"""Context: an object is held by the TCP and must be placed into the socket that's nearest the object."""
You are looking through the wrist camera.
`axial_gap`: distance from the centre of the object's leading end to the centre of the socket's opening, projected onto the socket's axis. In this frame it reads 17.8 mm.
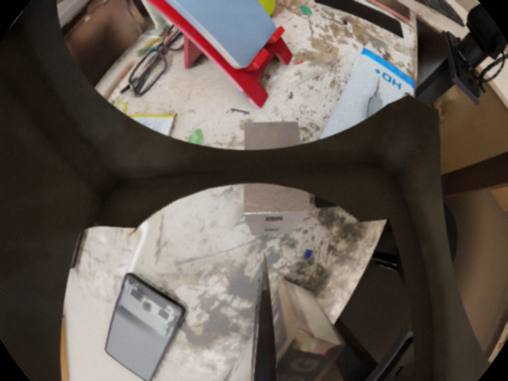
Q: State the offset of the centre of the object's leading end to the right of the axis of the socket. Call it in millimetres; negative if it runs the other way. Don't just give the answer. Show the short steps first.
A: Leading end at (262, 254), socket at (274, 218)
Gap along the axis ≈ 17.8 mm
Pushed straight in, it lands at (261, 219)
Its miss has a component of 13.0 px left
Scale that way ≈ 1.96 px/mm
Offset = 13.0 / 1.96 = 6.6 mm
Answer: -6.6
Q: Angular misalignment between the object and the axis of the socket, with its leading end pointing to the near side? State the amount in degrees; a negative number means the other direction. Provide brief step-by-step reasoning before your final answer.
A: Leading end at (262, 254)
50 mm back along its center line: (263, 354)
If it were straight, that would be at (264, 349)
The difference has a component of 5.5 px to the near side
At about 0.78 px/mm, that's 5.5 / 0.78 = 7.1 mm
Its tail end leans asin(7.1 / 50) = 8° that way, so its leading end points to the far side
Answer: -8
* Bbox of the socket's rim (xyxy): [265, 216, 284, 221]
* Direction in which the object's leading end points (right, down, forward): [-0.01, -0.87, 0.50]
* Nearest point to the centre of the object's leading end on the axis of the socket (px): (276, 253)
